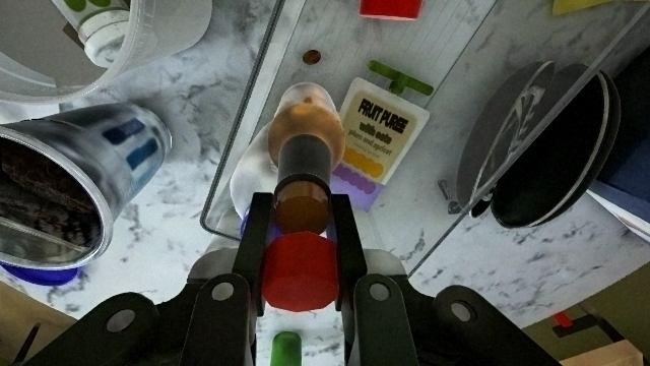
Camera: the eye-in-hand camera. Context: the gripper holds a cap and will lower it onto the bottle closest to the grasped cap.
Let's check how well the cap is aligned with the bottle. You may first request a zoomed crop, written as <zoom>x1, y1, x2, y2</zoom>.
<zoom>200, 150, 370, 320</zoom>
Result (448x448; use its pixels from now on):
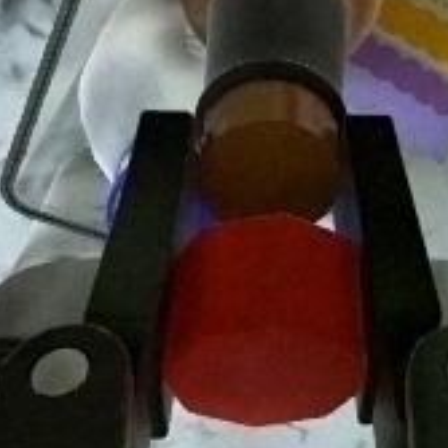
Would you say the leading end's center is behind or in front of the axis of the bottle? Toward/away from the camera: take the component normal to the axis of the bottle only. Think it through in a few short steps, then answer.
Leading end at [269, 274], bottle at [269, 181]
Gap along the axis ≈ 12.9 mm
Pushed straight on, it lands at [270, 208]
Its miss has a component of 27.4 px away from the viewer
Scale that way ≈ 5.67 px/mm
Offset = 27.4 / 5.67 = 4.8 mm
=> Behind
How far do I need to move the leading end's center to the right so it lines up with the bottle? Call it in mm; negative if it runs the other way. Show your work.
Leading end at [269, 274], bottle at [269, 181]
Gap along the axis ≈ 12.9 mm
Pushed straight on, it lands at [270, 208]
Its miss has a component of 2.0 px to the right
Scale that way ≈ 7.16 px/mm
Offset = 2.0 / 7.16 = 0.3 mm
=> -0.3
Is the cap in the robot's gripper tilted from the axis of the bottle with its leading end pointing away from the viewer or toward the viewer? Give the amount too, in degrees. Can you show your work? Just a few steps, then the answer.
If it were straight, the cap would be seen about 44° from end-on
It's seen about 55° from end-on
Its rear end leans 55 - 44 = 11° away from the viewer, so its leading end points toward the viewer
=> Toward, 11 degrees
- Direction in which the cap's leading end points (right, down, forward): [-0.06, -0.64, 0.76]
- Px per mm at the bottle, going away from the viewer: 5.8
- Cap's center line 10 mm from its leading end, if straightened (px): [268, 338]
